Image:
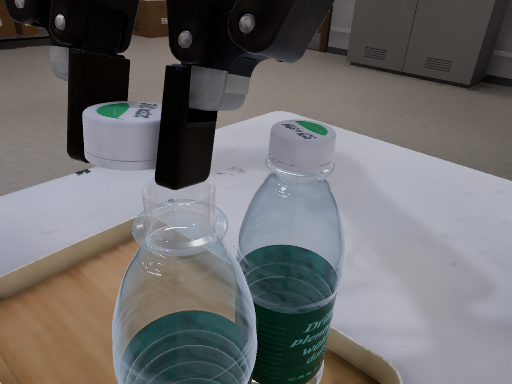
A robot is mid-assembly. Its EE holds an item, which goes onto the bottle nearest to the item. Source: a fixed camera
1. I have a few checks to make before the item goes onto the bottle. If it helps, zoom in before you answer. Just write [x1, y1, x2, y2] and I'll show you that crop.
[20, 10, 300, 290]
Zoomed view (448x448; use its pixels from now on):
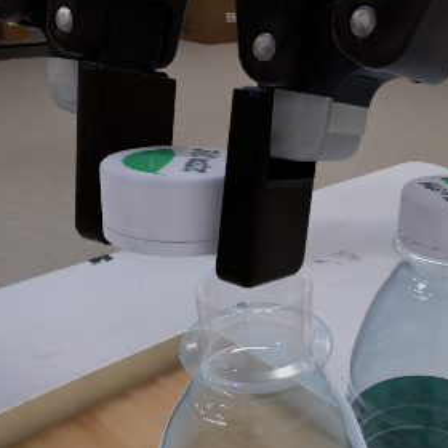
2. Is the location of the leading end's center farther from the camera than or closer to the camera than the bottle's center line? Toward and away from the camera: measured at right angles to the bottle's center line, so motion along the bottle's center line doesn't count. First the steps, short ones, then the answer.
Leading end at [185, 230], bottle at [254, 282]
Gap along the axis ≈ 9.6 mm
Pushed straight on, it lands at [189, 270]
Its miss has a component of 16.8 px farther from the camera
Scale that way ≈ 2.09 px/mm
Offset = 16.8 / 2.09 = 8.0 mm
=> farther
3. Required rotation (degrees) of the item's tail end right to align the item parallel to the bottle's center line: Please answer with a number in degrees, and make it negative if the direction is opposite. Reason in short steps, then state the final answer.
Leading end at [185, 230]
10 mm back along its center line: [183, 185]
If it were straight, that would be at [181, 186]
The difference has a component of 2.2 px right
At about 4.95 px/mm, that's 2.2 / 4.95 = 0.4 mm
Its tail end leans asin(0.4 / 10) = 2° that way, so its leading end points left
=> -2
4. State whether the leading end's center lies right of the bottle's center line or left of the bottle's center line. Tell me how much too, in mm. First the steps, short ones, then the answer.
Leading end at [185, 230], bottle at [254, 282]
Gap along the axis ≈ 9.6 mm
Pushed straight on, it lands at [189, 270]
Its miss has a component of 63.8 px left
Scale that way ≈ 4.63 px/mm
Offset = 63.8 / 4.63 = 13.8 mm
=> 13.8 mm left
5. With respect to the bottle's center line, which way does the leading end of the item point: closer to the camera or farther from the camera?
closer
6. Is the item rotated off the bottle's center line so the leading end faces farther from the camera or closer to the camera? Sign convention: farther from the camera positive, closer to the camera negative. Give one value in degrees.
-5
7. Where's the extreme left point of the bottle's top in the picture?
[194, 286]
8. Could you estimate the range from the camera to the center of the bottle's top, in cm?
14.2 cm
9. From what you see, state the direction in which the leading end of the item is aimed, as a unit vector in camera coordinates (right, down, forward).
[-0.07, 0.91, 0.40]
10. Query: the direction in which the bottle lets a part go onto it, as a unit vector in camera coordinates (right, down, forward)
[-0.05, 0.87, 0.49]
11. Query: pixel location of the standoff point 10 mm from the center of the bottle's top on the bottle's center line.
[252, 240]
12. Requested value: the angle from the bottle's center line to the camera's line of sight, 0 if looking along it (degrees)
62
